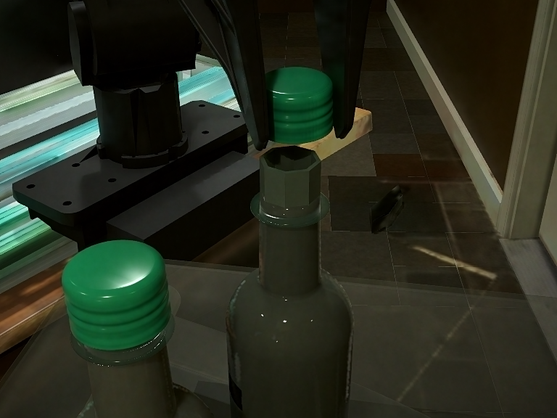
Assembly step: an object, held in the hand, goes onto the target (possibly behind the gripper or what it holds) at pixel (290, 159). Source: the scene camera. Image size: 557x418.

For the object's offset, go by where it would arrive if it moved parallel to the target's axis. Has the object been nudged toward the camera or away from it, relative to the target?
Away from it
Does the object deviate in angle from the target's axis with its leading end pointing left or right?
right
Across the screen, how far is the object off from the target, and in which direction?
1 mm to the right
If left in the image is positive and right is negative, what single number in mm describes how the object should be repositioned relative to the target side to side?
+1 mm
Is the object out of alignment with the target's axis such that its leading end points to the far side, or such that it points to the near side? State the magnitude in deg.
far side, 3.1 deg
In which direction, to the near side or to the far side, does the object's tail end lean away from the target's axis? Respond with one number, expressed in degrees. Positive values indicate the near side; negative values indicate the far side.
3.1
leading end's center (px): (294, 126)
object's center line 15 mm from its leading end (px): (293, 84)
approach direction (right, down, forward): [0.01, 0.86, 0.52]
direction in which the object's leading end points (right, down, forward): [0.04, 0.83, 0.56]
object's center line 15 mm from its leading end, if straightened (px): (295, 83)
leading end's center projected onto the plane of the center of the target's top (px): (294, 144)
